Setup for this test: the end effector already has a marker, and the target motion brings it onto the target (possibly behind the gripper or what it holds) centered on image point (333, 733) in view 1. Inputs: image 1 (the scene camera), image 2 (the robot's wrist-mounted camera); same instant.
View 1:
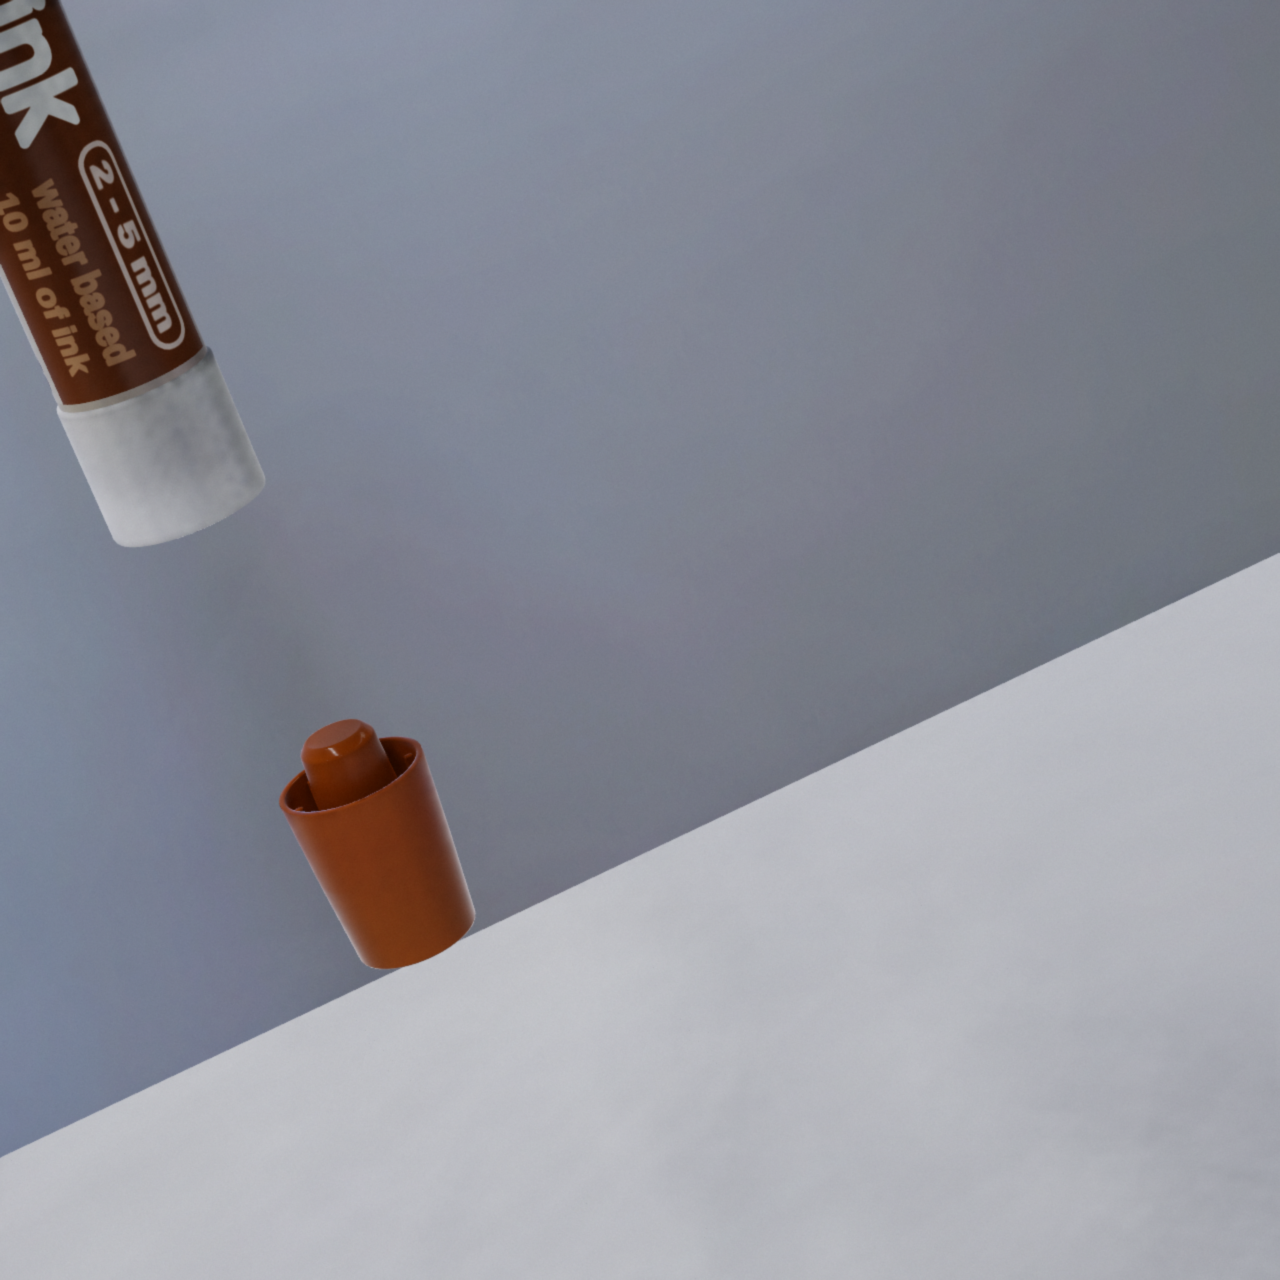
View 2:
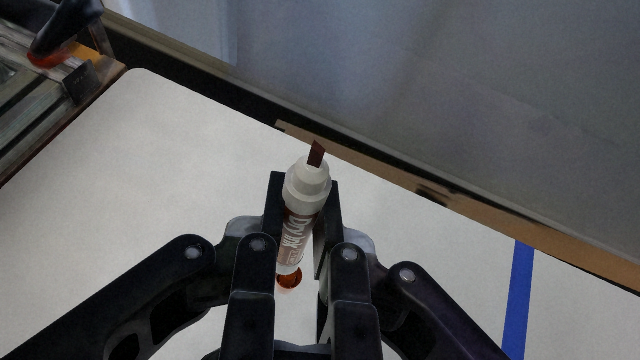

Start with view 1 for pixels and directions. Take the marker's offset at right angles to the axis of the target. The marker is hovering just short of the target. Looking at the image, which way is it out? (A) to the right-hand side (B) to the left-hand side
B
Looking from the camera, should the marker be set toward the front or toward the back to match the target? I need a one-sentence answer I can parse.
It should be set toward the back.
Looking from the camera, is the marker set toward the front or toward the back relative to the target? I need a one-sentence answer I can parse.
It is set toward the front.
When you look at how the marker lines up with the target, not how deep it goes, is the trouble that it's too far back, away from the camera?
No
